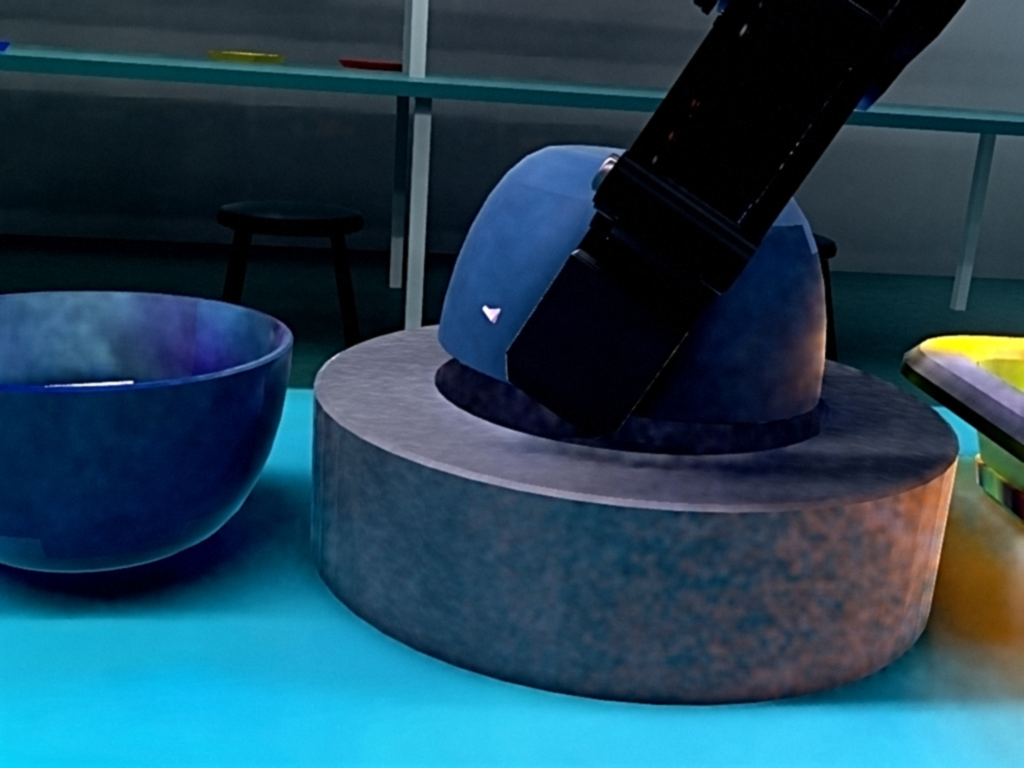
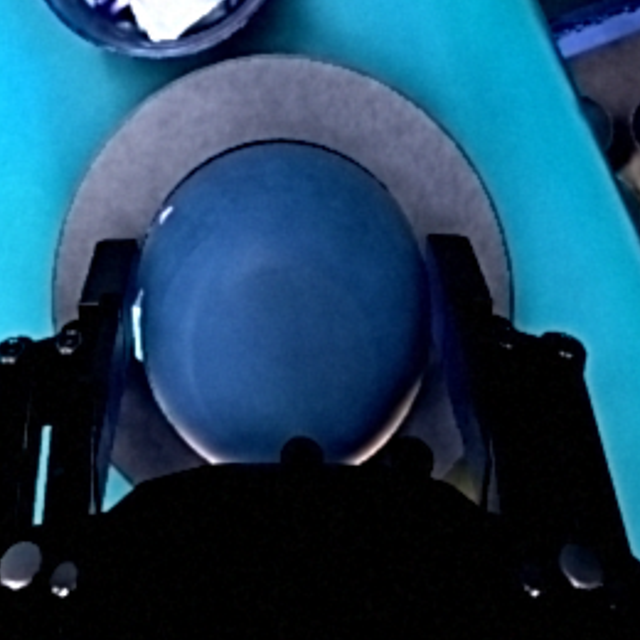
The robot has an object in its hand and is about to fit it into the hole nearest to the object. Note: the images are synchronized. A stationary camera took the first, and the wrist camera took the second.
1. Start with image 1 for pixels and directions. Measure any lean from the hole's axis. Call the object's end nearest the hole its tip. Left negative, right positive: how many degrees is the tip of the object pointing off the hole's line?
-4°

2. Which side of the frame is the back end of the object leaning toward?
Right

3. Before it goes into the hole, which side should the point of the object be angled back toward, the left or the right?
It should be angled back toward the right.

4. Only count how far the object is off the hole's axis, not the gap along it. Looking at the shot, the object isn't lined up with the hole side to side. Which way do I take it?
Right
